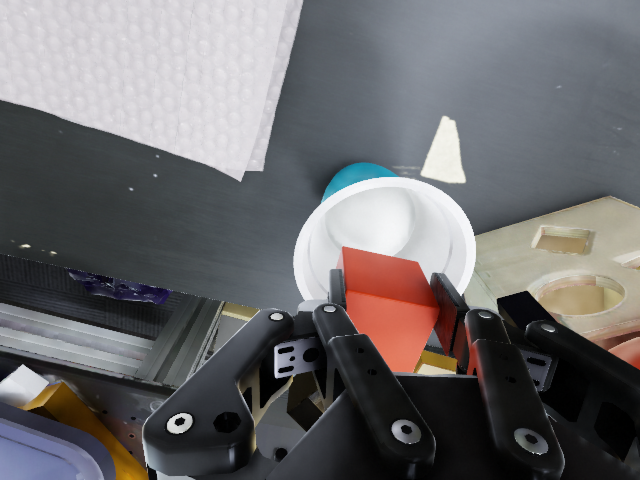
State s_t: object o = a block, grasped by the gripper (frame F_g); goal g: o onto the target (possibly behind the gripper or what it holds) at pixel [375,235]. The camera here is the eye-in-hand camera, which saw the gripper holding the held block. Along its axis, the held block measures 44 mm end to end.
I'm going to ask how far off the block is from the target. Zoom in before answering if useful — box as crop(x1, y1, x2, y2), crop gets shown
crop(270, 200, 470, 400)
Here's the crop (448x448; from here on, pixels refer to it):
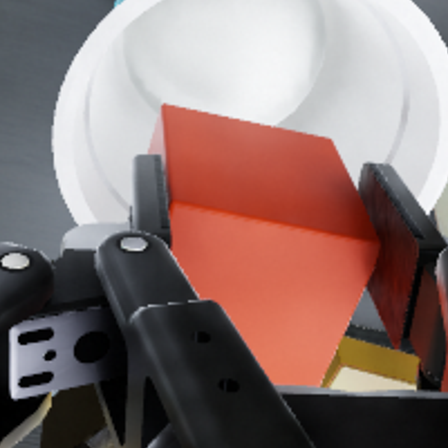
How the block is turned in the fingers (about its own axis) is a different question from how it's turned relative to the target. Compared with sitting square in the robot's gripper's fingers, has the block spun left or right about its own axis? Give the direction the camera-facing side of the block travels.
Right
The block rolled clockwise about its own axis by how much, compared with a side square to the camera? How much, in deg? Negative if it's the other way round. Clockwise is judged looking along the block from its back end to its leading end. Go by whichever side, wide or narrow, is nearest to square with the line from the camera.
26
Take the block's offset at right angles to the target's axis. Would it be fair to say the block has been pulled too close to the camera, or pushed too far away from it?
pushed
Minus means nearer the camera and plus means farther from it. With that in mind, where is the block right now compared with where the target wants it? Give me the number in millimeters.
+10.6 mm
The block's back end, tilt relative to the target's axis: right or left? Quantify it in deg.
1 degree left
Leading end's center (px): (223, 193)
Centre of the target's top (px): (235, 78)
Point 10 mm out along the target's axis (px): (240, 93)
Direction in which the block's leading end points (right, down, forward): [0.02, -0.43, 0.90]
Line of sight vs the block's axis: 34 degrees
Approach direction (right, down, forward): [0.01, -0.42, 0.91]
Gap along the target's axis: 41.3 mm
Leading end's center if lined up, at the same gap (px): (257, 147)
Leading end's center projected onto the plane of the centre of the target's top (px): (206, 119)
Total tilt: 1 degree
